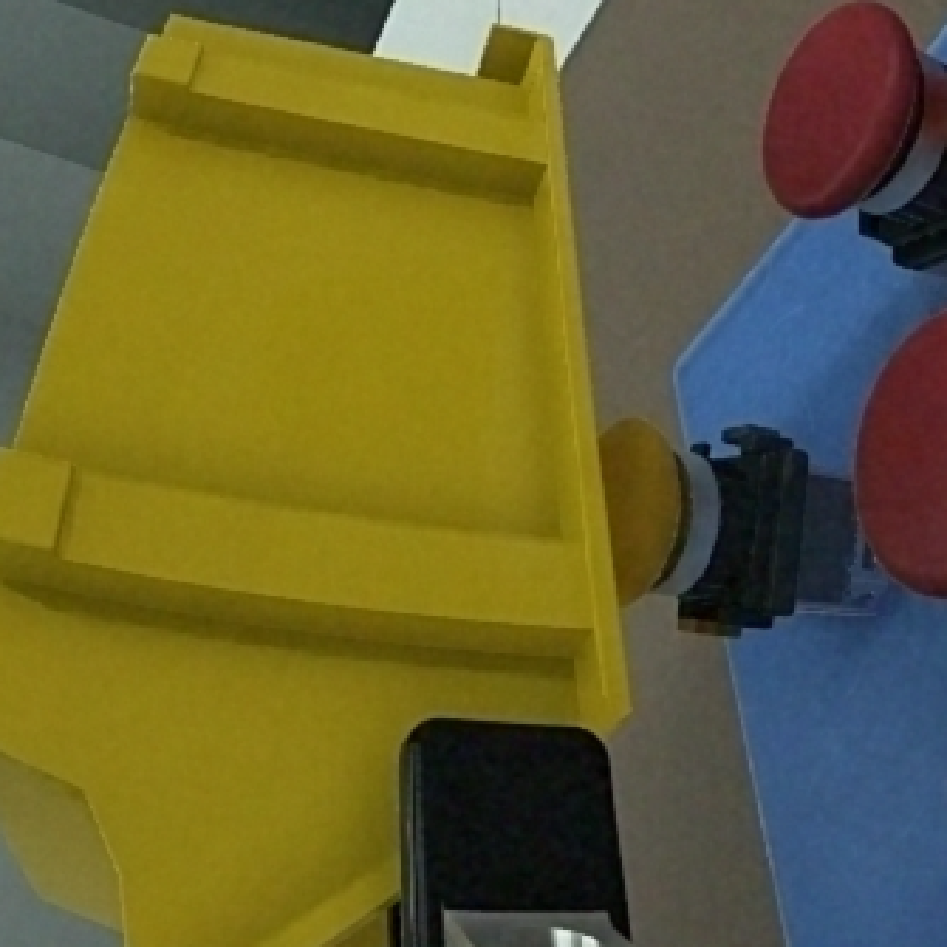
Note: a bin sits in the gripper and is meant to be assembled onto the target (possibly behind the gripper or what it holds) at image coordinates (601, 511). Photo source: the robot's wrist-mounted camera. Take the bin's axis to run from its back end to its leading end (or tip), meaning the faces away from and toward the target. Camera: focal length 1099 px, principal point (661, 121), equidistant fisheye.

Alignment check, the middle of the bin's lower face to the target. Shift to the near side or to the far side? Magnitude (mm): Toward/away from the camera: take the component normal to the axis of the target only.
Far side, 1.8 mm
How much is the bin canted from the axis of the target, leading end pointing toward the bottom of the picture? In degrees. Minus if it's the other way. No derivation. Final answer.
-4.3
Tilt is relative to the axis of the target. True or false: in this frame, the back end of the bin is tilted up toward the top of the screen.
False
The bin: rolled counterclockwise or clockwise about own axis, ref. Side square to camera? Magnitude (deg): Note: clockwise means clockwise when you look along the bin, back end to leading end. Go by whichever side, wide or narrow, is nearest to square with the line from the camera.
Counterclockwise, 35.3 degrees
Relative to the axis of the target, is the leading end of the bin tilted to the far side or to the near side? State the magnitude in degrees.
Near side, 7.8 degrees
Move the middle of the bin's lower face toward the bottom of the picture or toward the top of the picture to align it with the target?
Down
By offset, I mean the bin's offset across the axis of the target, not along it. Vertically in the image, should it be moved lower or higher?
Lower
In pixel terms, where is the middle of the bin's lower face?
(493, 480)
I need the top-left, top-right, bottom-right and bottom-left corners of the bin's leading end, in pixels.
(554, 35), (635, 718), (447, 914), (434, 374)
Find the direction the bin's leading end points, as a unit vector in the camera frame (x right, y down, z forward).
[0.93, 0.20, 0.31]
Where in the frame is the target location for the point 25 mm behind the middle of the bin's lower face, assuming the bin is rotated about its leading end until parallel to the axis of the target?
(367, 453)
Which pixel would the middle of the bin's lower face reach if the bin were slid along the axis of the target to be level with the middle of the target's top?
(607, 502)
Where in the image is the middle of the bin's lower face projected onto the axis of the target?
(488, 490)
